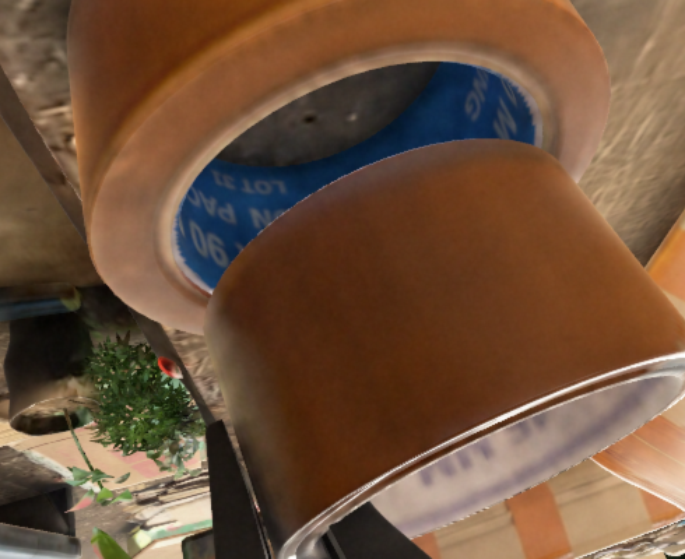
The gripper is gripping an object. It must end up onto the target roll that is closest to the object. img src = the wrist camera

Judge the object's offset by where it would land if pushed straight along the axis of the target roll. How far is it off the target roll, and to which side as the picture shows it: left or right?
1 mm to the right
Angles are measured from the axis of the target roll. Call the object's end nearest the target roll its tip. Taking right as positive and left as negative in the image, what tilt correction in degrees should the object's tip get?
4°
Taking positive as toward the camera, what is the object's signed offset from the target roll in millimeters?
-20 mm
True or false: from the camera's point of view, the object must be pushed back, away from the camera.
False
